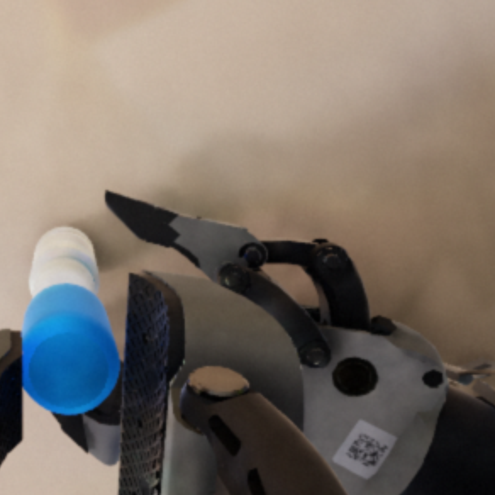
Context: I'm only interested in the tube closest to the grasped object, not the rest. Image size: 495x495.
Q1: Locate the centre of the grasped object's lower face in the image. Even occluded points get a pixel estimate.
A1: (65, 323)

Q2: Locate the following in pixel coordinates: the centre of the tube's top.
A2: (64, 298)

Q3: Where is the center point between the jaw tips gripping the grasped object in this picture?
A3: (72, 351)

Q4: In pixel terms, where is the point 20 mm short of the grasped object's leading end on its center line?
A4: (67, 347)

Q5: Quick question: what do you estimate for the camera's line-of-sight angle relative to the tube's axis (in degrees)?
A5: 19

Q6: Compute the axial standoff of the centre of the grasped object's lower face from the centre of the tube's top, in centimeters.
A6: 2.54

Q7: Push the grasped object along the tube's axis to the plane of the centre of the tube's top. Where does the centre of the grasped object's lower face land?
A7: (65, 296)

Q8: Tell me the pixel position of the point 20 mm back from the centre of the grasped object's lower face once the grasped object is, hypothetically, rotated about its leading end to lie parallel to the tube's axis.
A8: (65, 352)

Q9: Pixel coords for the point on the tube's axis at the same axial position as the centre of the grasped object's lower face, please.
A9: (64, 325)

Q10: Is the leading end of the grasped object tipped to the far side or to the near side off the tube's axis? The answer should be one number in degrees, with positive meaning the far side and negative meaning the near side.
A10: 4

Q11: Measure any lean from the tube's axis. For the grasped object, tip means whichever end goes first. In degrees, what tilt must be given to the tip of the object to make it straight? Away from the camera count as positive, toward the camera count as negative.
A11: -4°
